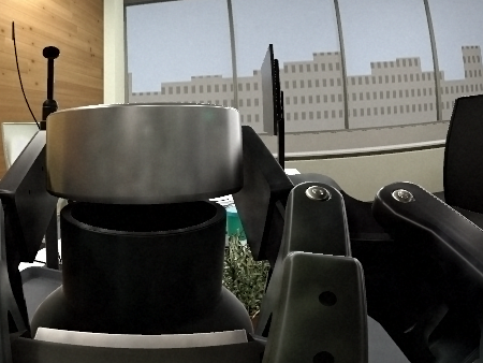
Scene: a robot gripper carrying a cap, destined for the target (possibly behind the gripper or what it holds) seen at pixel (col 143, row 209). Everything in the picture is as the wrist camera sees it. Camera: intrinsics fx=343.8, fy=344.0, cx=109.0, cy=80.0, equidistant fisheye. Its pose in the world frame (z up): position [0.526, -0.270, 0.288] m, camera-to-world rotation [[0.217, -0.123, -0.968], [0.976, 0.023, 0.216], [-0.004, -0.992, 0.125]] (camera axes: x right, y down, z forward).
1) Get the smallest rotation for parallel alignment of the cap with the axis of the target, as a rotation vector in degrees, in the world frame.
[1, 6, 0]
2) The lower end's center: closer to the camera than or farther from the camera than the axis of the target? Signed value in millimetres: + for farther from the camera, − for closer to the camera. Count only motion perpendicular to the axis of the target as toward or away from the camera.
-1
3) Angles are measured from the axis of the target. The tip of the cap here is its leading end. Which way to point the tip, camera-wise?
Away from the camera.
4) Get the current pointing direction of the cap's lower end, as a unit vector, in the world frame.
[0.10, -0.02, -0.99]
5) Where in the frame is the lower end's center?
(144, 192)
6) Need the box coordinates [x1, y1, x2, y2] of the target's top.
[60, 193, 227, 235]
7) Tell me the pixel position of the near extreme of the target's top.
(142, 235)
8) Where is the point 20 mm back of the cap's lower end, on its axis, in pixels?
(143, 124)
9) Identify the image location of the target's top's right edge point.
(225, 206)
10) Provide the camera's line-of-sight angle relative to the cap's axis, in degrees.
85°
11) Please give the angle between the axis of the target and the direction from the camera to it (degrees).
76°
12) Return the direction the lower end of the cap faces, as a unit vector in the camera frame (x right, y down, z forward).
[0.00, 0.97, -0.23]
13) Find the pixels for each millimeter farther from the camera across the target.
0.8
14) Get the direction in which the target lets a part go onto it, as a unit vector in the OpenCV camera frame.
[0.00, 0.99, -0.12]
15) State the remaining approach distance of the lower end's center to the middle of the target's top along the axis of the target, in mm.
5 mm
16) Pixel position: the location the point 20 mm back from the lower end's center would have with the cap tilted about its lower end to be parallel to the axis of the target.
(144, 124)
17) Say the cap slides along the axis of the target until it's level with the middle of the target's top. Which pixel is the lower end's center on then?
(144, 209)
